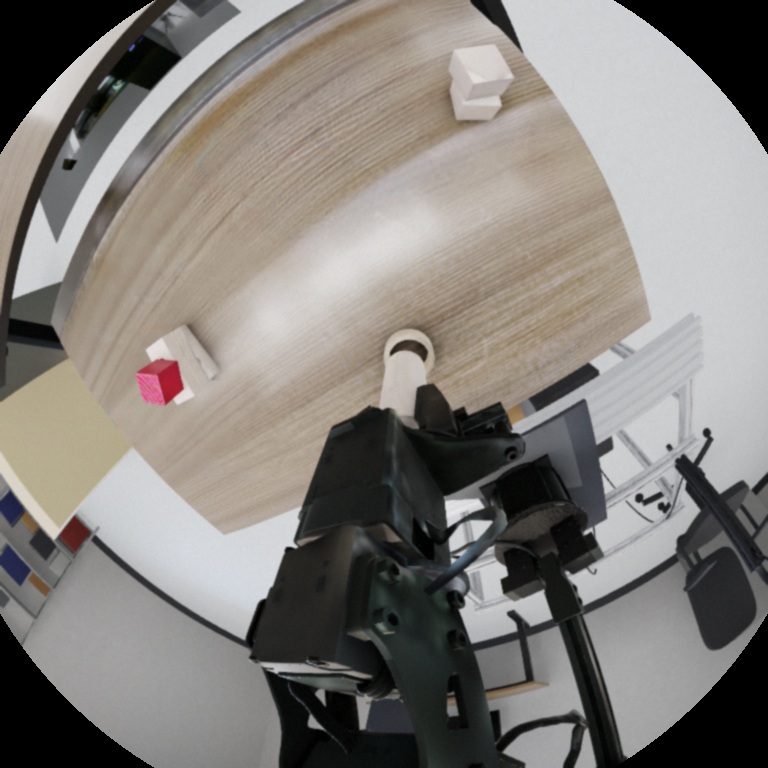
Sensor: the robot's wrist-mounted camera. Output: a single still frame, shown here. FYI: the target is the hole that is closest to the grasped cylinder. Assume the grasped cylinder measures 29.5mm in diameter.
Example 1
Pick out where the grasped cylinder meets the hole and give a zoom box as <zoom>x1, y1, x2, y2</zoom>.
<zoom>340, 310, 470, 440</zoom>
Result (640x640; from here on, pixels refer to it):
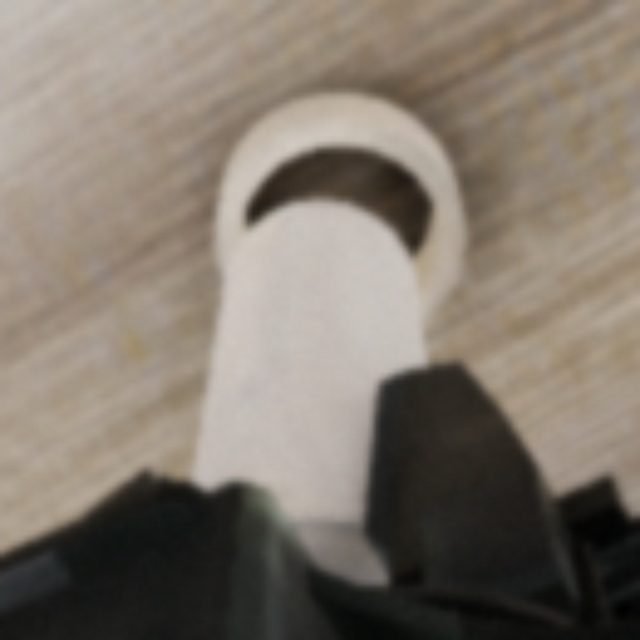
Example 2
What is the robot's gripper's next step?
Move the grasped cylinder 4 mm to the right and 2 mm nearer to the camera. Then guide it straight in.
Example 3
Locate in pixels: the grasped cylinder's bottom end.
[320, 289]
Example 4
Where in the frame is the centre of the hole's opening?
[340, 240]
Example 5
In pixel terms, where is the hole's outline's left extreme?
[240, 245]
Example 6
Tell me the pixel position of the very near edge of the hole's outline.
[336, 145]
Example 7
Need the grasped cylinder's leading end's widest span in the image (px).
191 px
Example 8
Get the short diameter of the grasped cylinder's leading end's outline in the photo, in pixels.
175 px
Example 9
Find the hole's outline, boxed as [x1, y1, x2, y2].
[241, 146, 439, 330]
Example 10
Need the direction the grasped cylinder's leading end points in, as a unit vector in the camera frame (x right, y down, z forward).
[0.07, -0.43, 0.90]
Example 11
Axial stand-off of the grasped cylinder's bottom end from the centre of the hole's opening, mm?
15 mm
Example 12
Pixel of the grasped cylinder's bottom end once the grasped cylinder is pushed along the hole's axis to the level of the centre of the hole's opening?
[319, 254]
